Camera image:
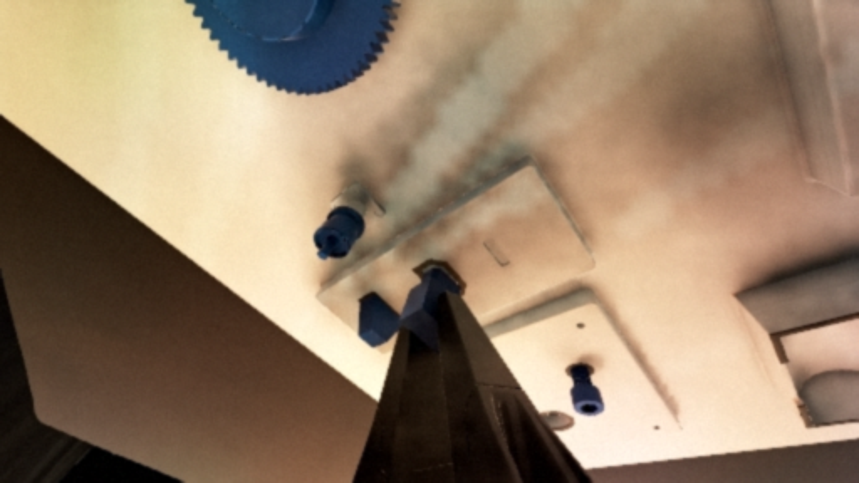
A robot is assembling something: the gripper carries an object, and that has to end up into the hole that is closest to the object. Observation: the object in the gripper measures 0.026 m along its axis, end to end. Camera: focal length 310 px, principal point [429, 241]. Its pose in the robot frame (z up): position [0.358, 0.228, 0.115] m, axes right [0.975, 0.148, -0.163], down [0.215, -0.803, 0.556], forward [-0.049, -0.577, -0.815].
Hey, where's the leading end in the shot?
[443, 281]
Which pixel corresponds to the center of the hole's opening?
[442, 280]
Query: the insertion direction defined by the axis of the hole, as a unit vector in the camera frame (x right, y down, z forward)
[0.16, -0.56, 0.82]
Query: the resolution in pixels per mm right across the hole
2.3
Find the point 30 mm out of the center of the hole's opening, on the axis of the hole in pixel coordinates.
[431, 337]
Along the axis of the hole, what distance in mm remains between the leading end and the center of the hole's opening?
3.3 mm
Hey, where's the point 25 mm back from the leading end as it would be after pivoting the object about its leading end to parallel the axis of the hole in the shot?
[434, 329]
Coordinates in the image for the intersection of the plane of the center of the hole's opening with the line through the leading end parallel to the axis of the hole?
[444, 276]
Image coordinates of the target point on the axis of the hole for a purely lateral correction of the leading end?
[441, 285]
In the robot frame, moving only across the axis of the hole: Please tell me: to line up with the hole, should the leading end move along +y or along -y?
-y
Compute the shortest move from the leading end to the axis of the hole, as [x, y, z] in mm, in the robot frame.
[-0.7, -2.5, 0.0]
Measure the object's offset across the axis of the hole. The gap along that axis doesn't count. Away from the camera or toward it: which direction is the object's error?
Toward the camera.
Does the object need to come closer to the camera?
No.
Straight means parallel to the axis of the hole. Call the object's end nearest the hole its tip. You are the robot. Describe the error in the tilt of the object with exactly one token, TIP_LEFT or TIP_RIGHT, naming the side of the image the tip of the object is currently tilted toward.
TIP_RIGHT
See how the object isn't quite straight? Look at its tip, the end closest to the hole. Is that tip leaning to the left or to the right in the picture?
Right
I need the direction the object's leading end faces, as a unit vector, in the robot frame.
[0.04, 0.02, -1.00]
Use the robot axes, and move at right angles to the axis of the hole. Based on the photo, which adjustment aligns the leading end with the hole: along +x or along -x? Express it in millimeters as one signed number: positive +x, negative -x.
-0.7
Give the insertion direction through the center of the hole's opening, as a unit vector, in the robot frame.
[0.00, 0.00, -1.00]
